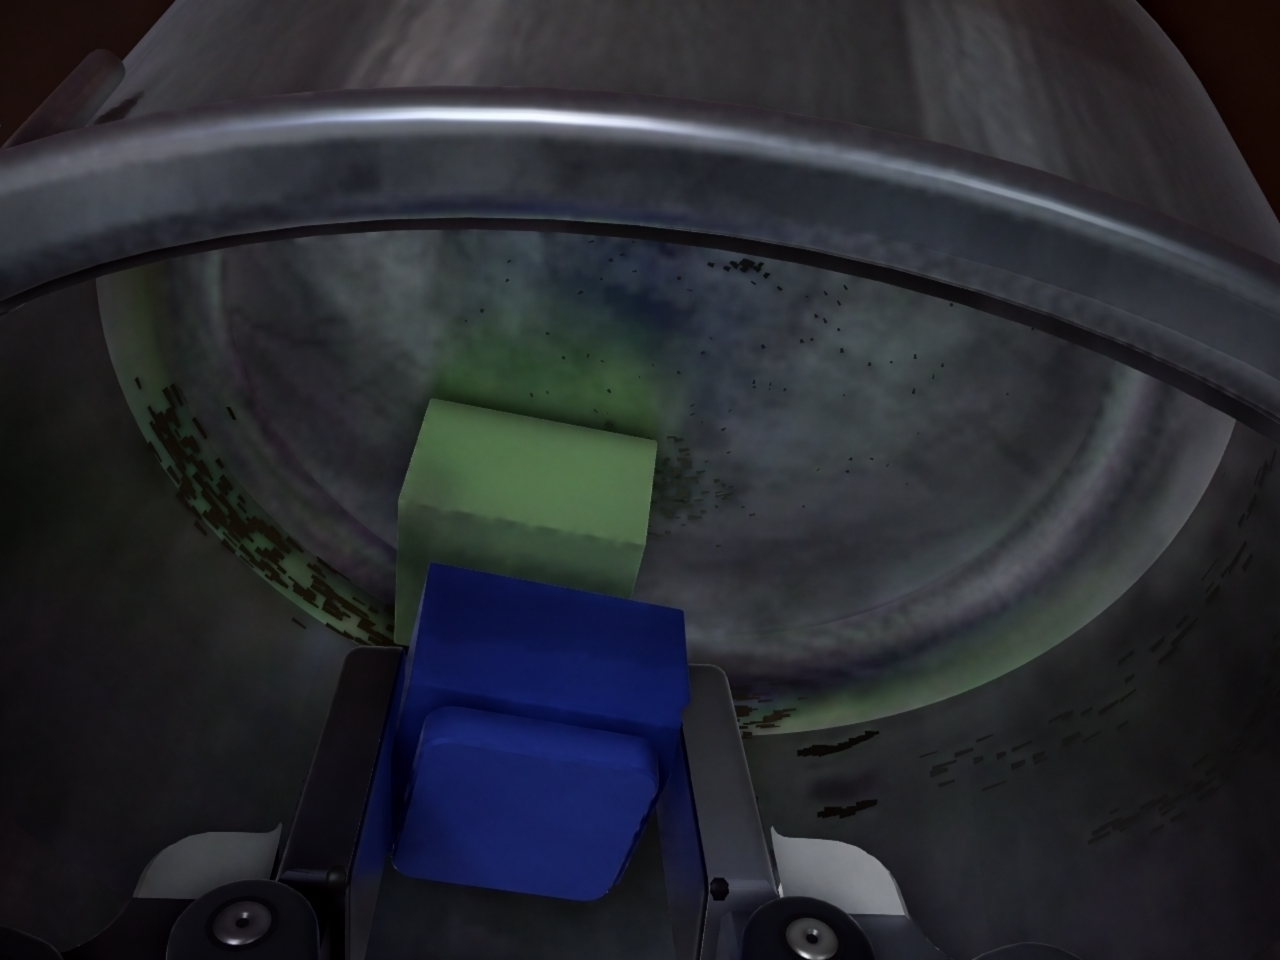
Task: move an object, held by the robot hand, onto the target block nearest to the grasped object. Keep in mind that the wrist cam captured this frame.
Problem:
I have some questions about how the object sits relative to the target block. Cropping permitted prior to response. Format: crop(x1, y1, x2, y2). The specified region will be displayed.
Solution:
crop(380, 420, 870, 910)
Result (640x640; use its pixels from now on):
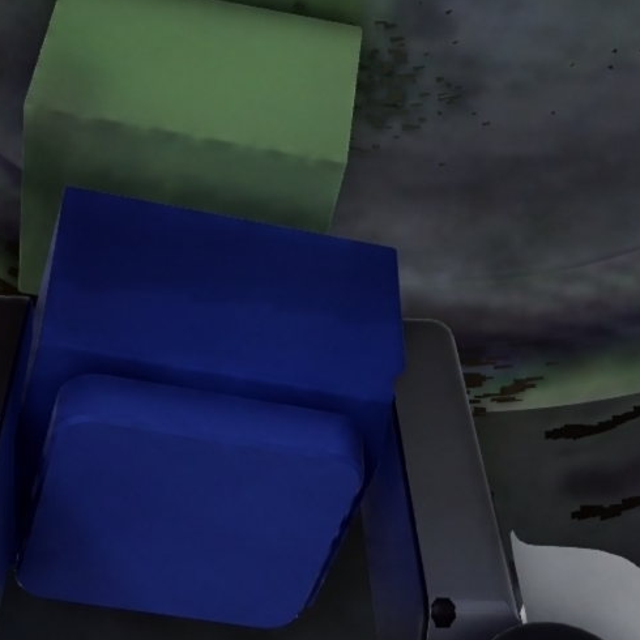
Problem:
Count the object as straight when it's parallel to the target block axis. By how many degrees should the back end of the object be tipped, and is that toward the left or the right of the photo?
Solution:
5°, toward the left.
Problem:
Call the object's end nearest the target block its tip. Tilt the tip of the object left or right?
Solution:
Right
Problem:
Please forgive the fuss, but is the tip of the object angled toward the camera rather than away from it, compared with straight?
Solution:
No
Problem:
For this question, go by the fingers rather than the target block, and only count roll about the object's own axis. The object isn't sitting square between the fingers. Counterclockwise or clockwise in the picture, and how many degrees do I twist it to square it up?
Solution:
Counterclockwise, 10°
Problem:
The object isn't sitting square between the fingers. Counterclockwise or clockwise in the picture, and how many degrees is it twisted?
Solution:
Clockwise, 10°
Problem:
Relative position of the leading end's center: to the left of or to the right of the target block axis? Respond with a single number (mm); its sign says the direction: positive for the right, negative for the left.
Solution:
4.4
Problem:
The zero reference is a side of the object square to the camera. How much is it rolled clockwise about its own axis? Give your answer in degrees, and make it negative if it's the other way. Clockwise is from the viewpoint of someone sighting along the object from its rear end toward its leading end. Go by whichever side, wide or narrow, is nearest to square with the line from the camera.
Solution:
10
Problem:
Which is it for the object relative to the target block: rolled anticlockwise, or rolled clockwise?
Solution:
clockwise
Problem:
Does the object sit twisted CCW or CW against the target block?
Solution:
It sits twisted 6° CW.
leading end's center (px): [197, 327]
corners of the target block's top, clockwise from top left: [22, 102], [349, 161], [299, 345], [14, 296]
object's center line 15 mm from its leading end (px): [189, 451]
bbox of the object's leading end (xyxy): [12, 182, 398, 449]
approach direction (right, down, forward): [0.09, -0.71, 0.70]
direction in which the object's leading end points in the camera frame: [-0.02, -0.63, 0.78]
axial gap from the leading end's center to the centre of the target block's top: 11.0 mm
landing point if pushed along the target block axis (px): [213, 239]
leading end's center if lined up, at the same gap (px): [153, 320]
